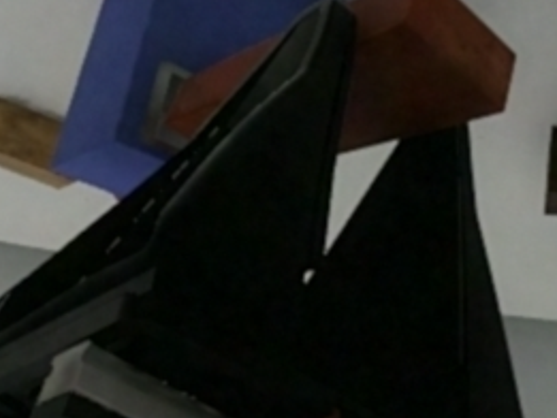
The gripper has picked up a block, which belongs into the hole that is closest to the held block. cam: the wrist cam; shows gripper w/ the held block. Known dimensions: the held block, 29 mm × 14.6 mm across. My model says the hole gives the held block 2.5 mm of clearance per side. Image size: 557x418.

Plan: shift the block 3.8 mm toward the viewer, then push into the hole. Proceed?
Not yet. That move goes the wrong way. Turn the block 10° anticlockwise, as seen from its rear end. Shift the block 3.8 mm away from the viewer. Then guide it straight in.
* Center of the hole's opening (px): [215, 127]
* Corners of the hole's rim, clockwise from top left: [171, 71], [270, 118], [257, 181], [153, 137]
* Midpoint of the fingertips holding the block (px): [350, 86]
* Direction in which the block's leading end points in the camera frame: [-0.54, 0.17, 0.83]
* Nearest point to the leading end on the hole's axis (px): [224, 124]
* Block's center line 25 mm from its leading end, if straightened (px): [268, 109]
